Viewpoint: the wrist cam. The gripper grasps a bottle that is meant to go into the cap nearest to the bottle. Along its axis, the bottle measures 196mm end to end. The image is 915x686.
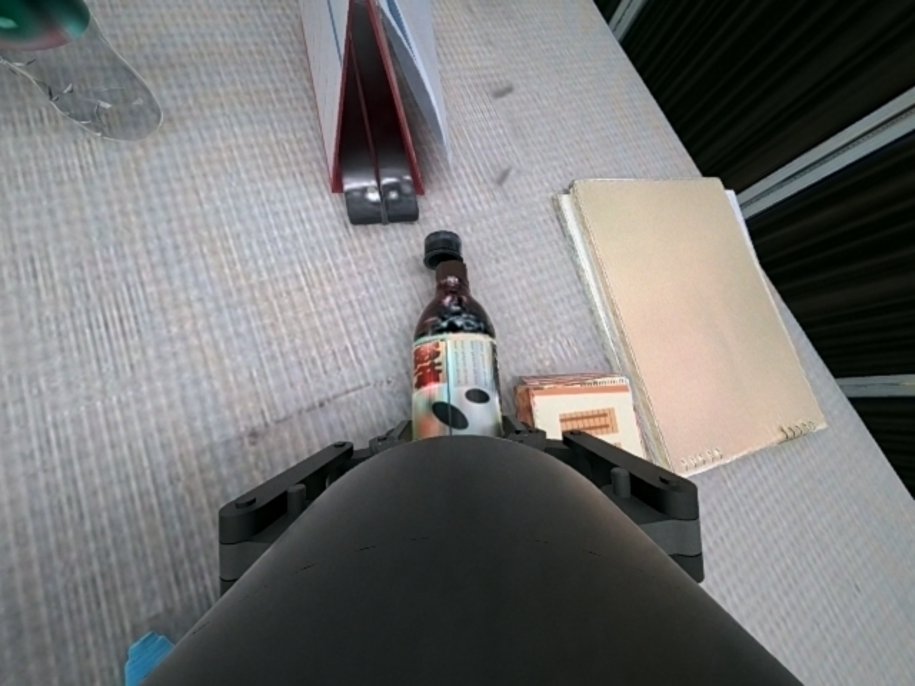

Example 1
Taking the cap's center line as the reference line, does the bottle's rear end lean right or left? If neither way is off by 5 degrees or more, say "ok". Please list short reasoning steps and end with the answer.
Leading end at (451, 268)
50 mm back along its center line: (454, 330)
If it were straight, that would be at (453, 330)
The difference has a component of 0.5 px right
At about 1.36 px/mm, that's 0.5 / 1.36 = 0.4 mm
Its rear end leans asin(0.4 / 50) = 0° that way
Answer: ok
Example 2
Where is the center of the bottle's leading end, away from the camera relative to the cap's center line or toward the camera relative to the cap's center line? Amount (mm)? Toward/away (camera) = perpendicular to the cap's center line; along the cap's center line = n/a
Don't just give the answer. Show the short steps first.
Leading end at (451, 268), cap at (443, 261)
Gap along the axis ≈ 5.7 mm
Pushed straight in, it lands at (451, 261)
Its miss has a component of 0.2 px away from the camera
Scale that way ≈ 0.67 px/mm
Offset = 0.2 / 0.67 = 0.3 mm
Answer: Away, 0.3 mm
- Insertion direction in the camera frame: [-0.04, -0.97, 0.23]
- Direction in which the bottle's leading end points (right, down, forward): [-0.04, -0.97, 0.22]
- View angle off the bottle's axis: 62 degrees
